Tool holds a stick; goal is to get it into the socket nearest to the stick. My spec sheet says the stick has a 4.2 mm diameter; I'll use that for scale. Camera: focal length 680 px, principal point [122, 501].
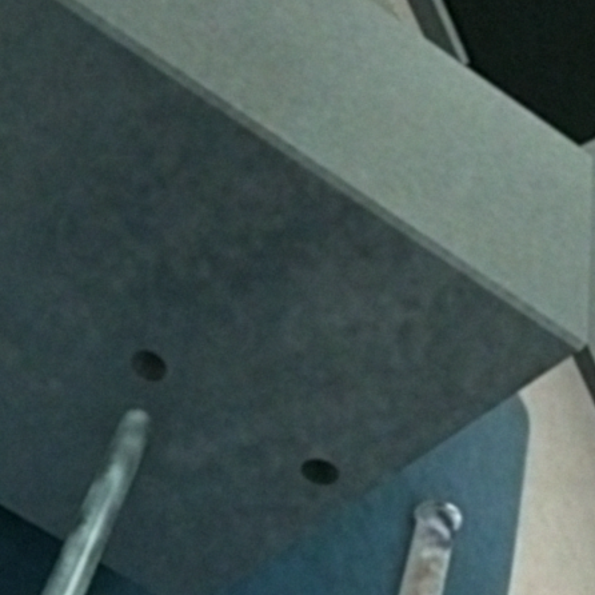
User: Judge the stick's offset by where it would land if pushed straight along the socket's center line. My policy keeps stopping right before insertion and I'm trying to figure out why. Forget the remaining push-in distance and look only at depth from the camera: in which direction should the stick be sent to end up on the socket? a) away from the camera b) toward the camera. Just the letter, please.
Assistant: b

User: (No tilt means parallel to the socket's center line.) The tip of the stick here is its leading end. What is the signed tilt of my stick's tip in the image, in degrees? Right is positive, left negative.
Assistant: -4°

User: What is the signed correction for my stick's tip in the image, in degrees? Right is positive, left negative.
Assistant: 4°

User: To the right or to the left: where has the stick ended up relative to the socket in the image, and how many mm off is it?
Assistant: To the right, 2.4 mm

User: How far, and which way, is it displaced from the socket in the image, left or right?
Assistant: 2.4 mm right
